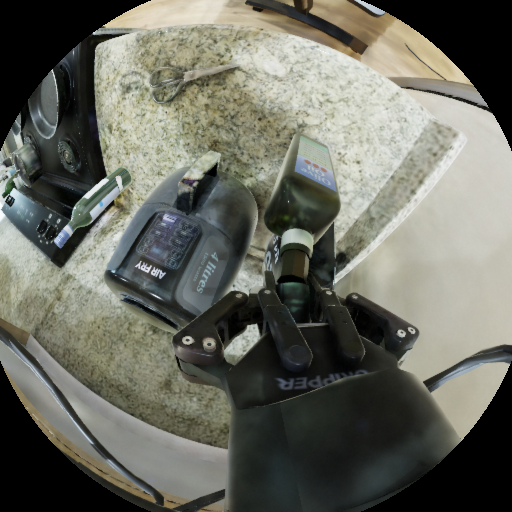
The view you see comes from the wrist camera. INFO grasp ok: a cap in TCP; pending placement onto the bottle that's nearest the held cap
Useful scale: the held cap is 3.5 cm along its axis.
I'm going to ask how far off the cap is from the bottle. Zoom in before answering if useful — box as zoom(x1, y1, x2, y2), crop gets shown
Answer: zoom(250, 240, 350, 340)
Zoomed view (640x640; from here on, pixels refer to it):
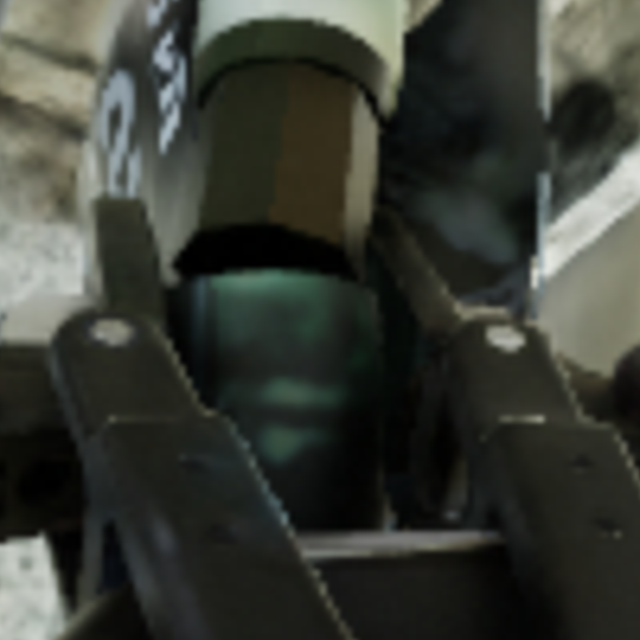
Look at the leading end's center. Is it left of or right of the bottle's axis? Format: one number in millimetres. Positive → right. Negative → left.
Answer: 0
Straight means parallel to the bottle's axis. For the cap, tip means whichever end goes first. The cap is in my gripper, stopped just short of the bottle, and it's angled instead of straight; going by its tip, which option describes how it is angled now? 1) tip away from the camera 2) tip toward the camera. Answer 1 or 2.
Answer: 2
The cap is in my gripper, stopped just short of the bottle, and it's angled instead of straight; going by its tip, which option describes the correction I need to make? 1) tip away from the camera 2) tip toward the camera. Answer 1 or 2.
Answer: 1
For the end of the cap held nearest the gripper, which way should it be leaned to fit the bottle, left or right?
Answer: left
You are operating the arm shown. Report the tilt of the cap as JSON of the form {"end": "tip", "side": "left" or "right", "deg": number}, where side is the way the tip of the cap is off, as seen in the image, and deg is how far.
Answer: {"end": "tip", "side": "left", "deg": 10}
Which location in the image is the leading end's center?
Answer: [258, 308]
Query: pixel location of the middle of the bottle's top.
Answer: [266, 276]
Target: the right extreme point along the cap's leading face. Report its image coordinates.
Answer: [377, 305]
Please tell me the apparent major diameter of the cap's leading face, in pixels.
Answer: 239 px
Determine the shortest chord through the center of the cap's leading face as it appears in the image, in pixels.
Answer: 67 px
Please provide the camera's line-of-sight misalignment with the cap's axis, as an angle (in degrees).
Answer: 74 degrees
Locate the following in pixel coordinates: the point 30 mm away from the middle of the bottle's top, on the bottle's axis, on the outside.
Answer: [230, 489]
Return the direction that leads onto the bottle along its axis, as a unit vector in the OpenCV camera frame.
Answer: [0.24, -0.76, 0.61]
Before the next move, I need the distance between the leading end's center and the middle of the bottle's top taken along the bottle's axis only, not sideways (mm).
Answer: 5 mm
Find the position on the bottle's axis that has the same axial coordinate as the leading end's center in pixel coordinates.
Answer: [261, 308]
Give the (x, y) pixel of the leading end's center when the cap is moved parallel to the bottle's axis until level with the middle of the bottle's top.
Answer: [263, 276]
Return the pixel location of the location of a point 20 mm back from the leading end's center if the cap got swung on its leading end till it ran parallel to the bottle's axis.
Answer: [234, 450]
